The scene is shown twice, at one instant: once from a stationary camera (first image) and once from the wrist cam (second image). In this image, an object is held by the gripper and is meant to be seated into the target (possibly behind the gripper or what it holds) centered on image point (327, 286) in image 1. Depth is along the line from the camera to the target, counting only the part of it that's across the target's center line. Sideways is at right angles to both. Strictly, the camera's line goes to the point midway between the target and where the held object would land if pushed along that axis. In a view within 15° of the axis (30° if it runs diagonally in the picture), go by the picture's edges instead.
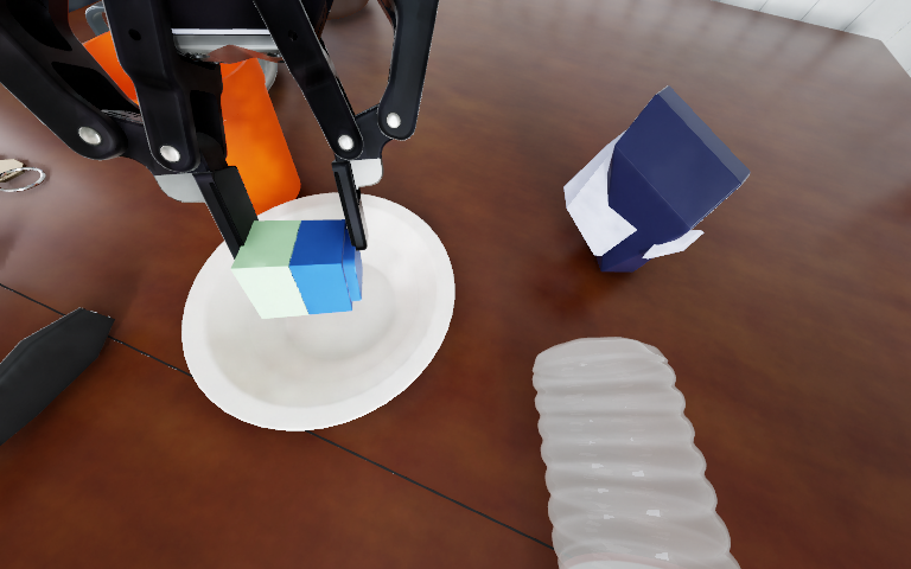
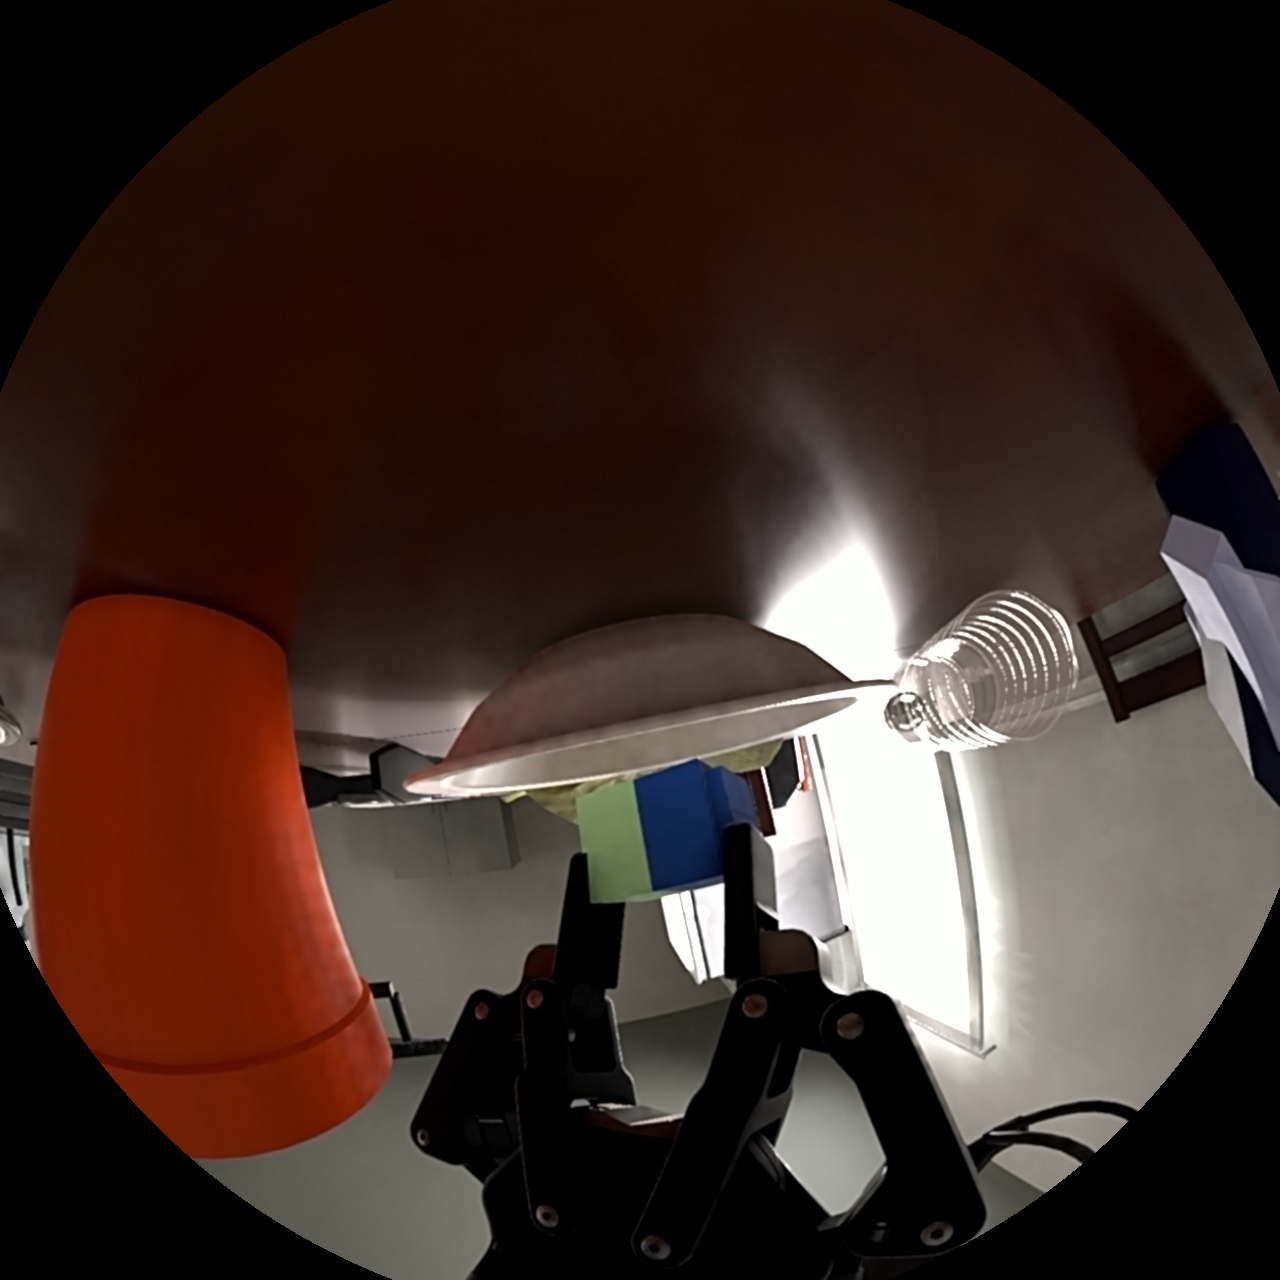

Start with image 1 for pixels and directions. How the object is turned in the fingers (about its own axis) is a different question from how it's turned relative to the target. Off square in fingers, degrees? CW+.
+2°

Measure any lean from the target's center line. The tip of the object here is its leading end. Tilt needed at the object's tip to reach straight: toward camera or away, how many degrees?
Away, 10°

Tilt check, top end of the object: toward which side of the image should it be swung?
Left

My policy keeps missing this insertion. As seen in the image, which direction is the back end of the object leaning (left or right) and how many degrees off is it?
Right, 14 degrees

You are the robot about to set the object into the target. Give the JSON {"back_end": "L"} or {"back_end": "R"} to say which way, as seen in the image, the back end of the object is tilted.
{"back_end": "R"}

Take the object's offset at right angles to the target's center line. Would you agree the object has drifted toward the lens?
Yes

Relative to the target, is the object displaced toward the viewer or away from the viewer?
Toward the viewer

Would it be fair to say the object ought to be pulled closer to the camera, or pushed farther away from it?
pushed

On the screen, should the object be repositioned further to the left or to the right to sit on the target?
It should be repositioned further to the right.

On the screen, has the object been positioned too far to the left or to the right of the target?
It has been positioned too far to the left.
